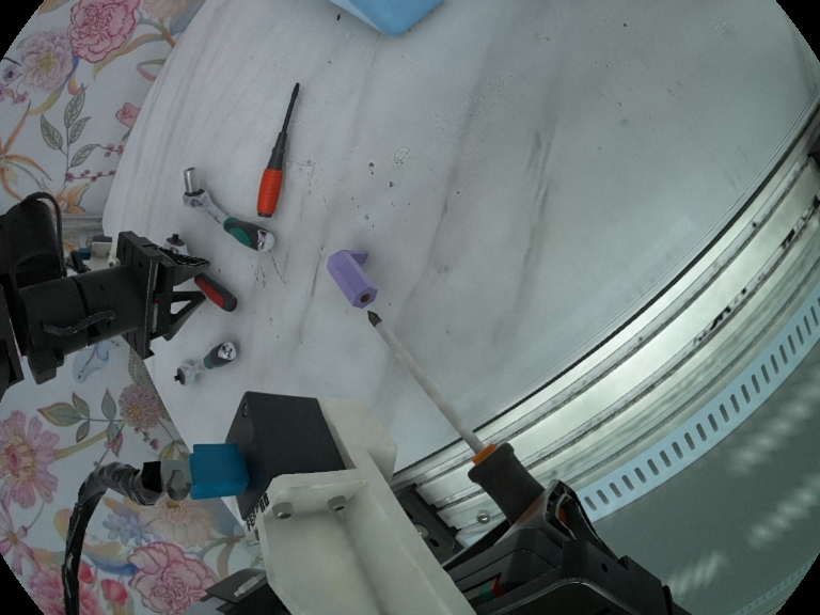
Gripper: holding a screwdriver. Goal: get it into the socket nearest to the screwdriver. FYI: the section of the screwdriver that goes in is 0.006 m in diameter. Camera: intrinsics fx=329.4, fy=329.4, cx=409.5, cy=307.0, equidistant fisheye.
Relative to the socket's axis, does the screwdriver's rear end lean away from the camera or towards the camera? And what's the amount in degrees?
Away, 1.1 degrees
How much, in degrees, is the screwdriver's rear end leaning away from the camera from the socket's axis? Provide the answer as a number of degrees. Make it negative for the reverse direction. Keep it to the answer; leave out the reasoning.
+1.1
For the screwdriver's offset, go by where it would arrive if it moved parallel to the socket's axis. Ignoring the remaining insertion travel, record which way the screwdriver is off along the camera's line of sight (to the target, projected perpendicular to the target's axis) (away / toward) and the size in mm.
Away, 3 mm
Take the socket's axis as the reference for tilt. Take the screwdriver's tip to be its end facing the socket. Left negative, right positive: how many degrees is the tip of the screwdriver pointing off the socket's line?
-1.6°
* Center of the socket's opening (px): [365, 298]
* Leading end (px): [368, 311]
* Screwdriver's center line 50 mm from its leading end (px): [419, 375]
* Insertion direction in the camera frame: [-0.56, -0.68, 0.47]
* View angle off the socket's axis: 55.6 degrees
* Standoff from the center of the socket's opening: 0.6 cm
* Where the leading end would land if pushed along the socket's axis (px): [362, 303]
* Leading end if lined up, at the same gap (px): [370, 305]
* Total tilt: 2.0 degrees
